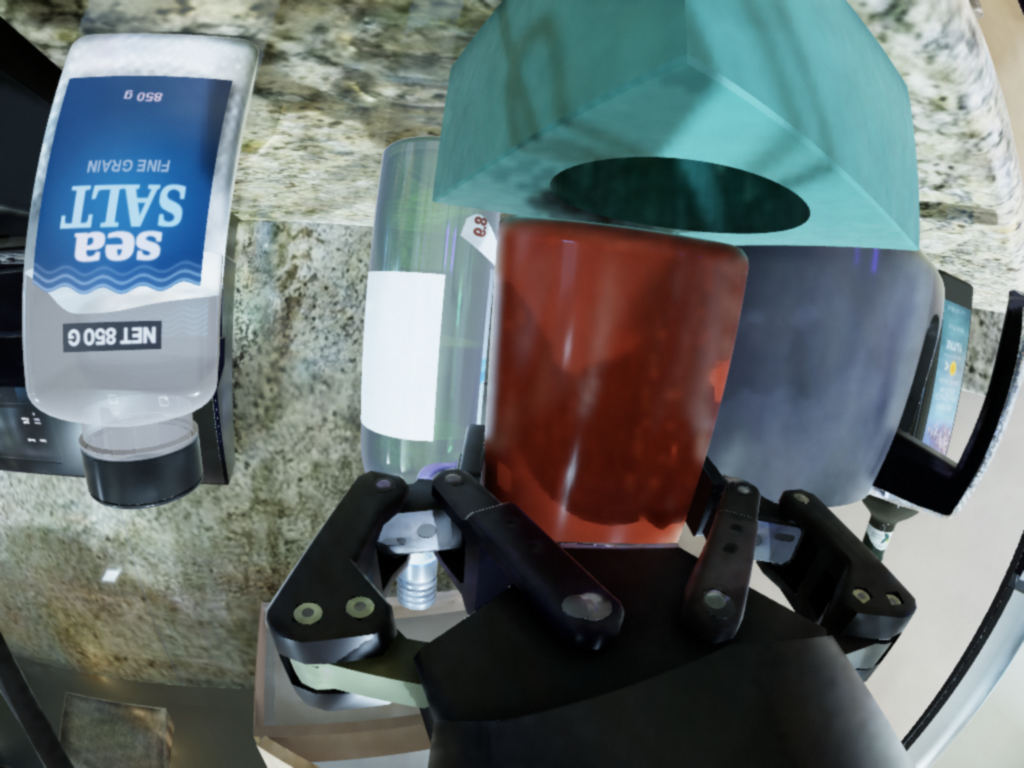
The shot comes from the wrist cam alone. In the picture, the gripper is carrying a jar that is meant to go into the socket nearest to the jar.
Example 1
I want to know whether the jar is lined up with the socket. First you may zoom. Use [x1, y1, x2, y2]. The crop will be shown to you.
[300, 140, 910, 750]
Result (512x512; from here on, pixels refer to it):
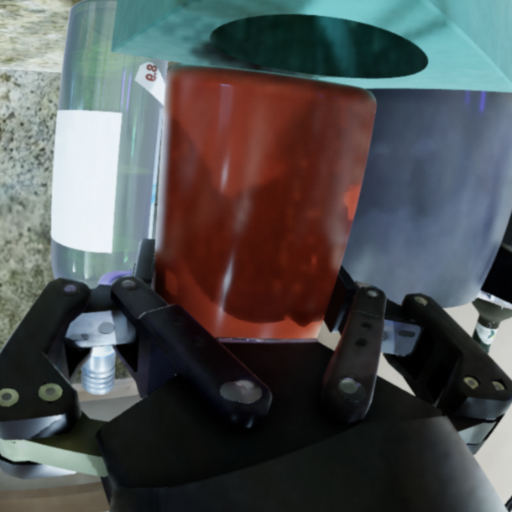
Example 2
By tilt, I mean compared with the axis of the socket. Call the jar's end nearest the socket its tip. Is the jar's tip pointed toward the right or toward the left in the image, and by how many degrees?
Toward the right, 2°
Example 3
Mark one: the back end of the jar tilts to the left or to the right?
left
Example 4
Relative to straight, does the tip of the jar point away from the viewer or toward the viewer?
toward
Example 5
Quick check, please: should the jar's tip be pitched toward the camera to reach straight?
No
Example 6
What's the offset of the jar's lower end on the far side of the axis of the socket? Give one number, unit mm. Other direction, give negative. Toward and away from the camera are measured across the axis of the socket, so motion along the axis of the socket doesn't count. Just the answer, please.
3.1
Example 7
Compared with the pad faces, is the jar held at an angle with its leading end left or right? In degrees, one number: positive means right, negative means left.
0
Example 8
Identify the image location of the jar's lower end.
(273, 73)
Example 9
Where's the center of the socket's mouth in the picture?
(318, 53)
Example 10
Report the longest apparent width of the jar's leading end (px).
203
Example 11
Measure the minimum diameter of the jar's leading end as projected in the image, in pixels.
5
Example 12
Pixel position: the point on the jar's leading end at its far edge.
(278, 74)
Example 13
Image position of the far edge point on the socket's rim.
(312, 74)
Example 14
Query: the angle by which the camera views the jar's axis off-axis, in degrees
90
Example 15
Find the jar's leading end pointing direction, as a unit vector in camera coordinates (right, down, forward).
[0.07, -0.93, -0.36]
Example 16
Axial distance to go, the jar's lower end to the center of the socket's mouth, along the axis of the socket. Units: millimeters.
8.0 mm
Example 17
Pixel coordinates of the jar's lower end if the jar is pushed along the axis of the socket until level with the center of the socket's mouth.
(274, 50)
